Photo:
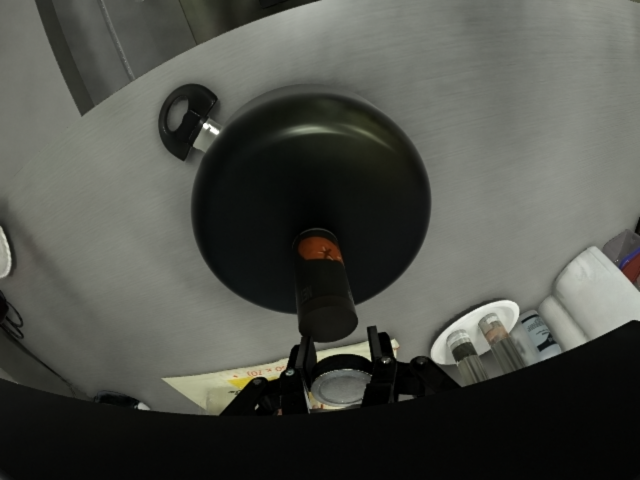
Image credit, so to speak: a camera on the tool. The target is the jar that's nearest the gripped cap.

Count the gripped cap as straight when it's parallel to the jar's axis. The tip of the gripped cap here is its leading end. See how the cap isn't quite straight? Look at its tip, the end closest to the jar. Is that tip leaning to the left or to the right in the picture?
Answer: Right
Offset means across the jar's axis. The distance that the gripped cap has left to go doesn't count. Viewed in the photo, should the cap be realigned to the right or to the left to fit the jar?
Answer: Left
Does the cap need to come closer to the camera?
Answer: Yes.
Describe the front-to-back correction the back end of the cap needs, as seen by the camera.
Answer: Leaning away from the camera
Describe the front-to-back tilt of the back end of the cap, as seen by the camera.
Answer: Leaning toward the camera
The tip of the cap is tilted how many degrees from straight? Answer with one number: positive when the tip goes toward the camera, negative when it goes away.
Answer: -9°
